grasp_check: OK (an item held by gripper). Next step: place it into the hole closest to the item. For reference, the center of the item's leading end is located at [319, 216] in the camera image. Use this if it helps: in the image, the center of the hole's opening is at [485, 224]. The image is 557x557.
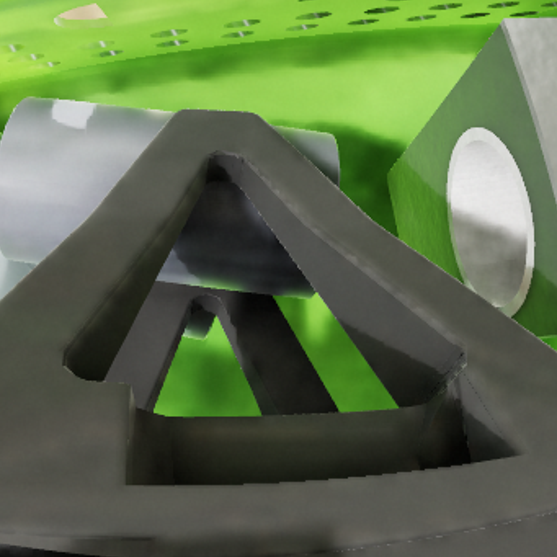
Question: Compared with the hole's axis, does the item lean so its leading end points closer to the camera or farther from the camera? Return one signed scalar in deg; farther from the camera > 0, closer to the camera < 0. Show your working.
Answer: If it were straight, the item would be seen about 80° from end-on
It's seen about 79° from end-on
Its back end leans 80 - 79 = 1° closer to the camera, so its leading end points farther from the camera
Answer: 1
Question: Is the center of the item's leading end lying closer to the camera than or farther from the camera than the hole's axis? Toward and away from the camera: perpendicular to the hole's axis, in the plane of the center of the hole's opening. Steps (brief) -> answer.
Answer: Leading end at [319, 216], hole at [485, 224]
Gap along the axis ≈ 30.9 mm
Pushed straight in, it lands at [470, 194]
Its miss has a component of 9.7 px farther from the camera
Scale that way ≈ 2.18 px/mm
Offset = 9.7 / 2.18 = 4.4 mm
Answer: Farther
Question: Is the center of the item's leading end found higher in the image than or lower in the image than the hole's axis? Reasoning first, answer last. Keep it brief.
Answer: Leading end at [319, 216], hole at [485, 224]
Gap along the axis ≈ 30.9 mm
Pushed straight in, it lands at [470, 194]
Its miss has a component of 31.6 px up in the image
Scale that way ≈ 5.23 px/mm
Offset = 31.6 / 5.23 = 6.0 mm
Answer: Higher
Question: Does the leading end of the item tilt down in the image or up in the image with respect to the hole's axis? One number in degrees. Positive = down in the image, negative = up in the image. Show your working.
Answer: Leading end at [319, 216]
50 mm back along its center line: [50, 182]
If it were straight, that would be at [52, 254]
The difference has a component of 71.1 px up in the image
At about 5.37 px/mm, that's 71.1 / 5.37 = 13.2 mm
Its back end leans asin(13.2 / 50) = 15° that way, so its leading end points down in the image
Answer: 15
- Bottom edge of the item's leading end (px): [308, 299]
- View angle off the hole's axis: 64 degrees
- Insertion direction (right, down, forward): [0.99, -0.14, 0.01]
